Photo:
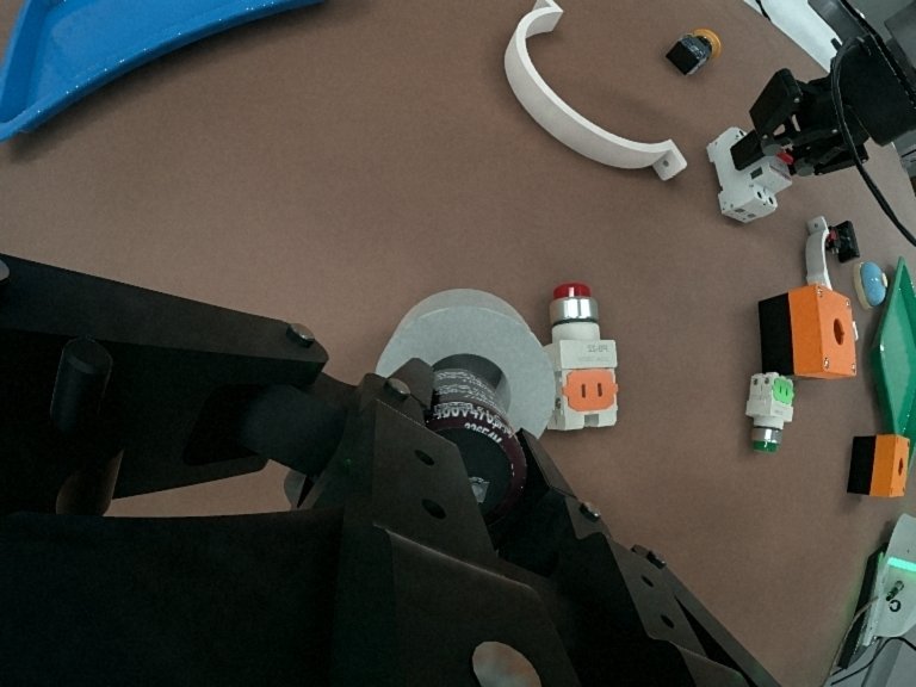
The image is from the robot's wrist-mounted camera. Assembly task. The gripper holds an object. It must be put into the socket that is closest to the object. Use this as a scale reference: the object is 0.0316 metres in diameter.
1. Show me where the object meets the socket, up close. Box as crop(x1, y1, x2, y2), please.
crop(370, 290, 590, 510)
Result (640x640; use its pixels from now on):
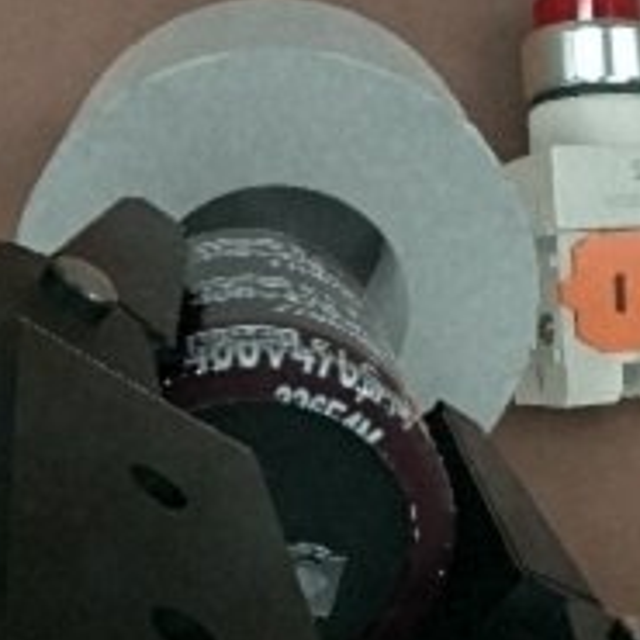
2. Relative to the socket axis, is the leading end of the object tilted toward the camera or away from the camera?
away
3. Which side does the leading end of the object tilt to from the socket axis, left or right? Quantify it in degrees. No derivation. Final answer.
left, 1°
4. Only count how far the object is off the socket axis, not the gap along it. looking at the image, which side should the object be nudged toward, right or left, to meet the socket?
right
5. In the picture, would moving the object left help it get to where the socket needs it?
No
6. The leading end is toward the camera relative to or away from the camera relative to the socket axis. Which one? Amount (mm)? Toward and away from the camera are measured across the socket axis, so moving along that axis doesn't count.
toward, 0.7 mm
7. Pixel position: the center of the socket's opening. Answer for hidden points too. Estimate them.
(274, 314)
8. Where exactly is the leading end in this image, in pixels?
(244, 362)
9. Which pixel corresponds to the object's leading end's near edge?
(241, 225)
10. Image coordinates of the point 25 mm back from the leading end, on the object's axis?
(248, 445)
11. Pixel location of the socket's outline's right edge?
(409, 311)
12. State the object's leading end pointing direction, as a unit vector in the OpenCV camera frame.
[-0.02, -0.14, 0.99]
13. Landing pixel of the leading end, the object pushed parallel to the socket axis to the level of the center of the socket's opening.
(245, 309)
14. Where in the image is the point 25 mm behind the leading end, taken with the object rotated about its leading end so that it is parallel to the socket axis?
(242, 476)
